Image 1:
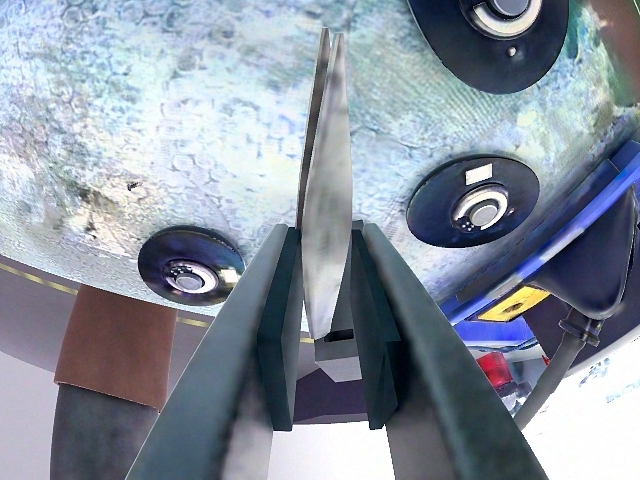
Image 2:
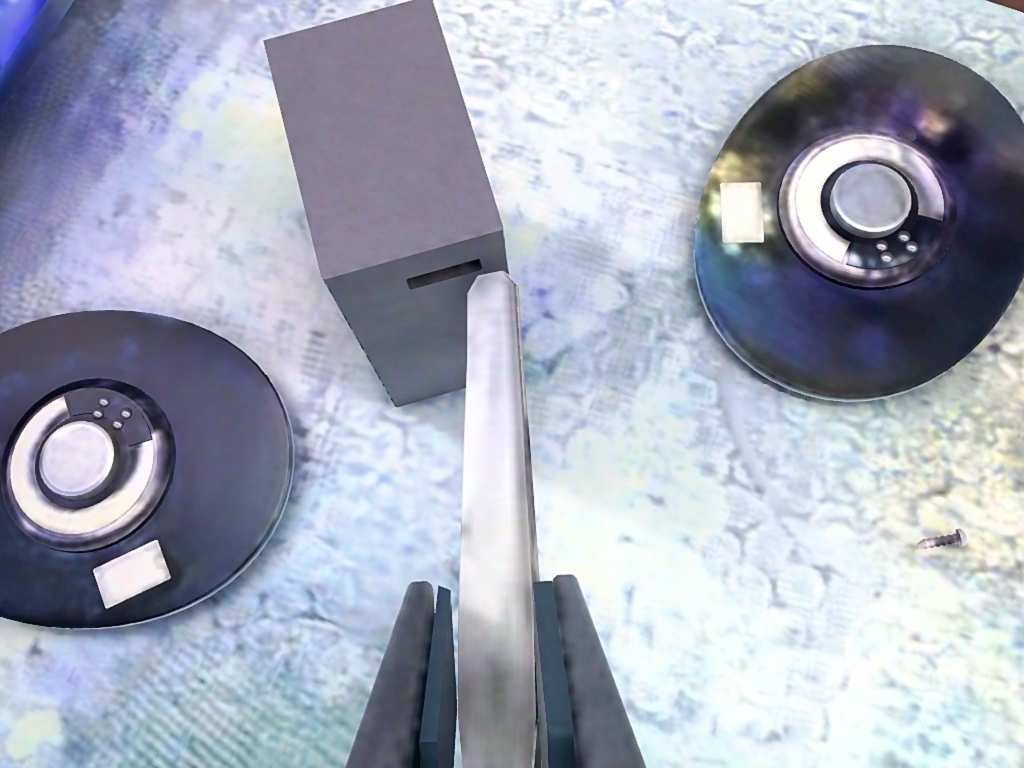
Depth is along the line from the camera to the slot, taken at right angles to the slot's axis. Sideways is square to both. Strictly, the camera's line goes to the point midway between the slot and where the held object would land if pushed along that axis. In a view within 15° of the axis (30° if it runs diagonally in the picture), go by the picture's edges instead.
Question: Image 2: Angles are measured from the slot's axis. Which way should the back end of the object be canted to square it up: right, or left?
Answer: It should be canted right.
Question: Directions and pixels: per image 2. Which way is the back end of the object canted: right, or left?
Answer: It's canted left.
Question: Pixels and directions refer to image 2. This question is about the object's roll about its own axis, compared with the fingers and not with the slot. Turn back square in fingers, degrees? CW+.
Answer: +23°
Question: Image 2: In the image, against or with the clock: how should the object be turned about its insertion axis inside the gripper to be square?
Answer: with the clock
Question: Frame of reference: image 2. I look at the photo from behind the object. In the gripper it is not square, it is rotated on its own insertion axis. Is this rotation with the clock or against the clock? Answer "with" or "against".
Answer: against
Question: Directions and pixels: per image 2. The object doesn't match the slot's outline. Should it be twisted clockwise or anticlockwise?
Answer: clockwise
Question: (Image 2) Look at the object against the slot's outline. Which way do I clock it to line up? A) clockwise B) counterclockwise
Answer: A
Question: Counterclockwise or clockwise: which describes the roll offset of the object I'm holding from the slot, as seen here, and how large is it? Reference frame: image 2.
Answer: Counterclockwise, 20°.
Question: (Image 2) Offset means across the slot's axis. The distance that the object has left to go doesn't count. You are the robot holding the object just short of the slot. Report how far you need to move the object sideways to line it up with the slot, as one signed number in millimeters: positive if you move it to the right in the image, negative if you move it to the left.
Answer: -8.3 mm
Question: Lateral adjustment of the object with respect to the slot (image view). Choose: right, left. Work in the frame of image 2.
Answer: Left
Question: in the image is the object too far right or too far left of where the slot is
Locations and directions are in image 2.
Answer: too far right
